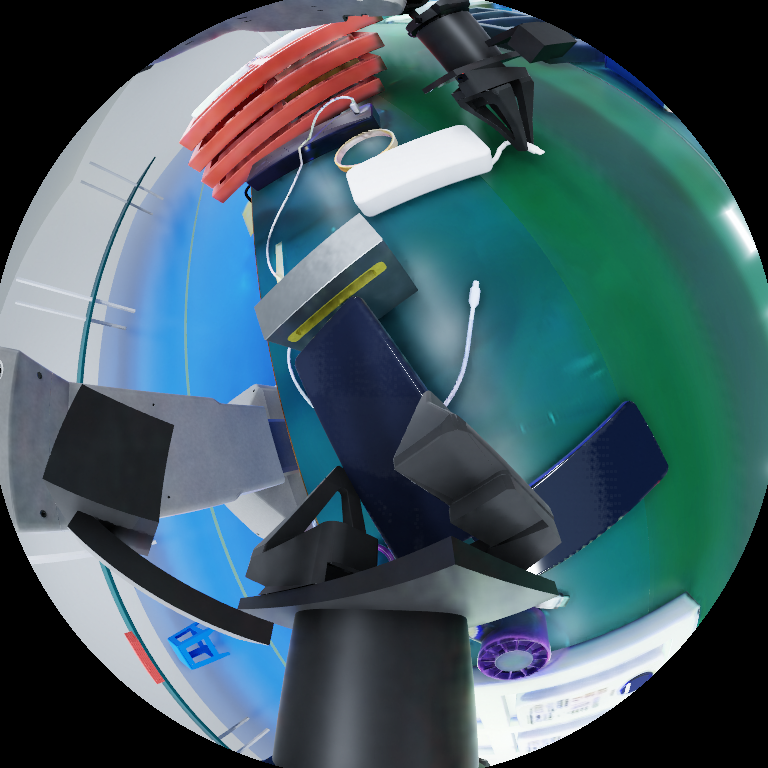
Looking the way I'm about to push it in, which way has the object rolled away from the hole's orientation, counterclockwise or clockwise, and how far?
Counterclockwise, 7°.
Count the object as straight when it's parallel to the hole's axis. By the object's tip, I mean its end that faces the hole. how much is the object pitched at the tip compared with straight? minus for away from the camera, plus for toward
-6°
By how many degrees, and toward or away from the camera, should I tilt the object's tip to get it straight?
6 degrees, toward the camera.
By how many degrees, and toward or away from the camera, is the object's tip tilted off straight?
6 degrees, away from the camera.
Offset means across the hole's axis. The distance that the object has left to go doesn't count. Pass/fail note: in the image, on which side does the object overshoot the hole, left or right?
Left
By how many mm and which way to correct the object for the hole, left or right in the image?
15.2 mm right
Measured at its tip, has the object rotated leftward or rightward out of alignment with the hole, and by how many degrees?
Leftward, 2°
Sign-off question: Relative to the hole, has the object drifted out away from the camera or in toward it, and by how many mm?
Out away from the camera, 8.8 mm
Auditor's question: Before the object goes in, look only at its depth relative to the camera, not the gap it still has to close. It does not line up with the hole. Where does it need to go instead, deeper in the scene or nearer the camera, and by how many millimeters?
Nearer the camera, 8.8 mm
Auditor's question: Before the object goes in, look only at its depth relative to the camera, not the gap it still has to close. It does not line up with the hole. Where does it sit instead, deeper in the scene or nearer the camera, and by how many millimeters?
Deeper in the scene, 8.8 mm
